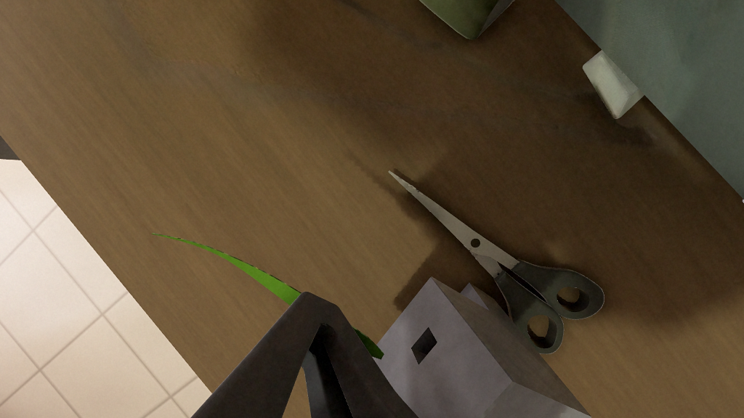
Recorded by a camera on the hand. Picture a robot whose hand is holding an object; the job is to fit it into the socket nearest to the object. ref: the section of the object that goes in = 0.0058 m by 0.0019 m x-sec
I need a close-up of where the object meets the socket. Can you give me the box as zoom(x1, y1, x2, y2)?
zoom(330, 268, 480, 418)
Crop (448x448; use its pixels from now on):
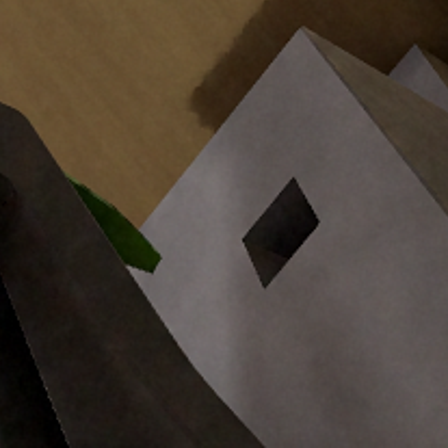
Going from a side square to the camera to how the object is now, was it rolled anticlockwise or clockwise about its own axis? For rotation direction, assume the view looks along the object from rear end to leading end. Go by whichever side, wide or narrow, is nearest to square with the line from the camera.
Clockwise
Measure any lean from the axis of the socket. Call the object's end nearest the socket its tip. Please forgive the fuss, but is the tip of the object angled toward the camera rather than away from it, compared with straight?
Yes
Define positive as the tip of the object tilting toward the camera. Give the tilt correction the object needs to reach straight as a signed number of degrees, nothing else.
-13.5
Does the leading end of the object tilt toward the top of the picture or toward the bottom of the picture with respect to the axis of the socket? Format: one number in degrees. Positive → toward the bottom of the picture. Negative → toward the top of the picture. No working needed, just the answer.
+8.6
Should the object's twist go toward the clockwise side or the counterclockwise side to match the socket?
clockwise
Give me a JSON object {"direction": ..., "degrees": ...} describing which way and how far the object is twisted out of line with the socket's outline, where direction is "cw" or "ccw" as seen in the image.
{"direction": "ccw", "degrees": 20.5}
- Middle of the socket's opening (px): [279, 231]
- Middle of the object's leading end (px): [155, 262]
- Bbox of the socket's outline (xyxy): [241, 176, 320, 289]
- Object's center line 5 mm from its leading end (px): [120, 240]
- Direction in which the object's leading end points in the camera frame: [0.82, 0.57, 0.09]
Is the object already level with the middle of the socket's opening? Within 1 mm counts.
No
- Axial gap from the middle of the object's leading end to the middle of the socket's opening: 17.2 mm
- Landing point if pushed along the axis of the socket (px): [259, 302]
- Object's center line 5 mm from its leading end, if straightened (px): [122, 249]
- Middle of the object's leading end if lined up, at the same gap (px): [180, 187]
